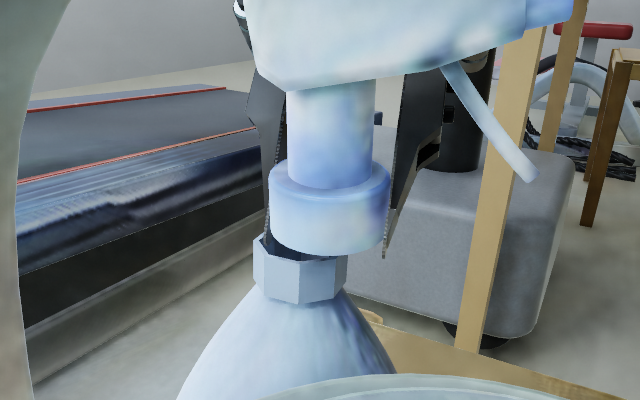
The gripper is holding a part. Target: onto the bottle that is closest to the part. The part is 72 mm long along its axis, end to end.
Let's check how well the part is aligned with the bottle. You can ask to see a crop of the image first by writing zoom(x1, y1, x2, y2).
zoom(40, 0, 430, 390)
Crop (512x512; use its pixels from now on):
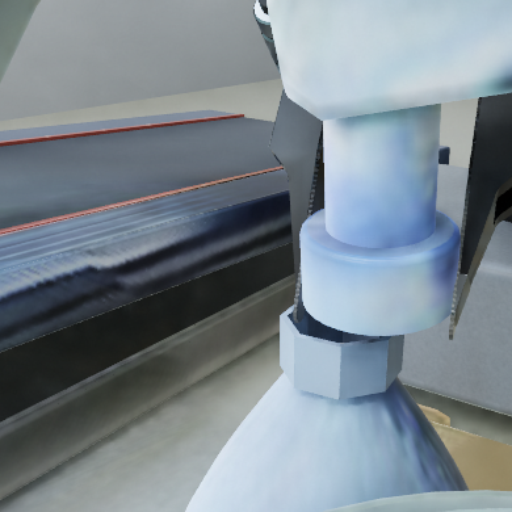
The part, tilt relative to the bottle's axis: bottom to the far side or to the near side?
Far side
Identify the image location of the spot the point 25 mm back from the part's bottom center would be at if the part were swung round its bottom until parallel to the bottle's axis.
[385, 180]
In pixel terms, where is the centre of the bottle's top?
[342, 317]
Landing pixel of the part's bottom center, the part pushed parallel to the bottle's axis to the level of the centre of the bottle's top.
[377, 324]
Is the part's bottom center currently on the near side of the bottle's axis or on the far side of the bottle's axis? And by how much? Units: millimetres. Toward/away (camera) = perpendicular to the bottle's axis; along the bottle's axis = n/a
Near side, 2.5 mm
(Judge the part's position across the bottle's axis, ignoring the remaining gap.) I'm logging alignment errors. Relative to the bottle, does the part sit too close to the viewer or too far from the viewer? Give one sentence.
It sits too close to the viewer.
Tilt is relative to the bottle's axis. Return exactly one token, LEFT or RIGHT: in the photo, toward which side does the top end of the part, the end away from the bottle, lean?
LEFT
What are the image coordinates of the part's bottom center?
[379, 295]
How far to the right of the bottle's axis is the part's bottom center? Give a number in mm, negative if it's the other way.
+7.6
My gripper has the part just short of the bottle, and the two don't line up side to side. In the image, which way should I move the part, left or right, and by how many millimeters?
Left, 7.6 mm
